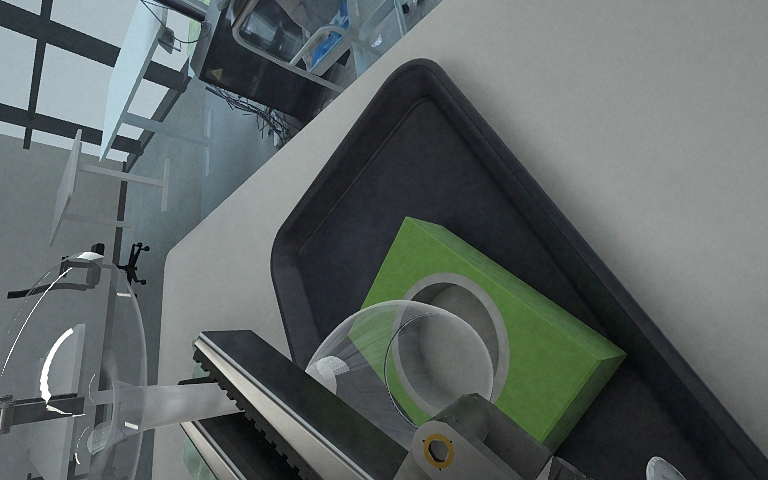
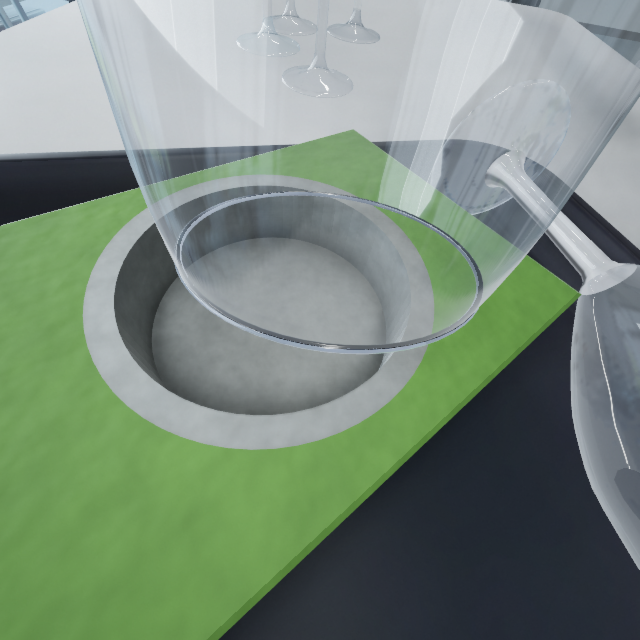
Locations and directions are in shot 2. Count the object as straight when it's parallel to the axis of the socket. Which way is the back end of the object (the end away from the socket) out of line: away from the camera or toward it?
Away from the camera
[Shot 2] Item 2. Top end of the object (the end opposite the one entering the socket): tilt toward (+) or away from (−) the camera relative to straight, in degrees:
-16°
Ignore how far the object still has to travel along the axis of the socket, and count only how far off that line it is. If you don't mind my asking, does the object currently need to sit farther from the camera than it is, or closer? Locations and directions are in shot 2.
farther
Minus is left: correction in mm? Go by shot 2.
-15.3 mm
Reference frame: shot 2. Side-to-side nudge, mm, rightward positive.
-15.3 mm
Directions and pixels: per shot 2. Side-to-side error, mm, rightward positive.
15.3 mm
